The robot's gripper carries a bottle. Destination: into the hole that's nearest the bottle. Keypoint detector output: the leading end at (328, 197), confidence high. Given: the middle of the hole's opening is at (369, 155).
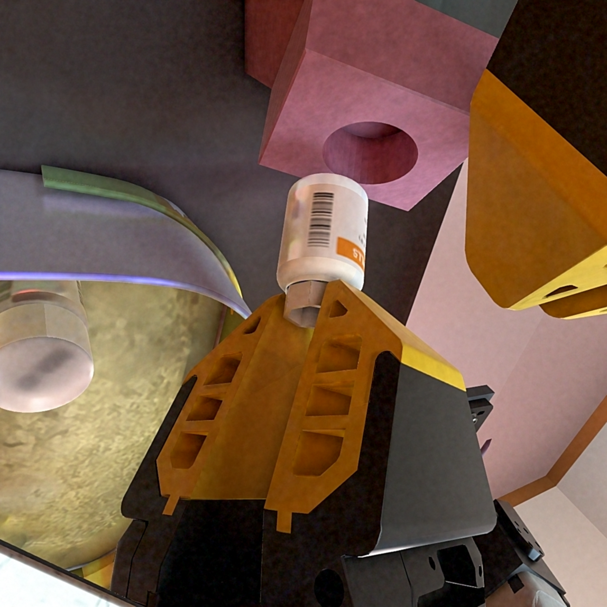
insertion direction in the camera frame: [0.12, -0.93, 0.35]
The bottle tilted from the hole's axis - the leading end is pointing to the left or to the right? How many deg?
1° left
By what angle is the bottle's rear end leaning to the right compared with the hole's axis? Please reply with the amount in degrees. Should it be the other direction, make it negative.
+1
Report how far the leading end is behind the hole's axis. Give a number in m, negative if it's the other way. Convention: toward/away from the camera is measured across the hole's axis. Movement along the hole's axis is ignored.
+0.0029
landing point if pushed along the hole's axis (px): (333, 158)
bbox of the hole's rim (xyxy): [322, 121, 418, 184]
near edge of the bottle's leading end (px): (329, 171)
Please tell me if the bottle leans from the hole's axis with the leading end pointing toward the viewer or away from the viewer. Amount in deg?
4° away
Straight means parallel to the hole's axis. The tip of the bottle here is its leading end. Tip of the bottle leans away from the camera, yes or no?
Yes
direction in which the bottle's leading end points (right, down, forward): [0.11, -0.91, 0.41]
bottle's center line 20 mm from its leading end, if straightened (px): (321, 253)
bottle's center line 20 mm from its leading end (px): (322, 251)
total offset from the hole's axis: 0.0121 m
